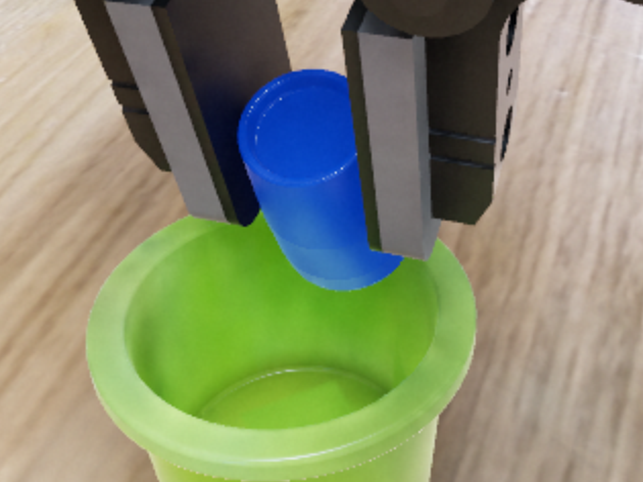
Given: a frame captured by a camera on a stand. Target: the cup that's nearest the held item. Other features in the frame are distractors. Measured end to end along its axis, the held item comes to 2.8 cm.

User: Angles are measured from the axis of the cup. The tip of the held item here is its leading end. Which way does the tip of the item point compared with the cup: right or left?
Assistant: Right
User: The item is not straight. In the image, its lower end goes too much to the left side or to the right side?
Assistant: right
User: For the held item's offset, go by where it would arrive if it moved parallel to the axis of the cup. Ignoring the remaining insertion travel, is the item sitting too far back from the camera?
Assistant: Yes.
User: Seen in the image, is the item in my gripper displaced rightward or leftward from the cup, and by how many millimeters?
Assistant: Rightward, 10 mm
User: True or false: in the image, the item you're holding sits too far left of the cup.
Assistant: False
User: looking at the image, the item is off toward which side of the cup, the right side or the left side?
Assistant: the right side
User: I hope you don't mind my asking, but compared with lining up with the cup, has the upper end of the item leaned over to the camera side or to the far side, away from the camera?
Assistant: Camera side
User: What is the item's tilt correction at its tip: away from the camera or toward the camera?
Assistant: The tip needs 25.4° toward the camera.
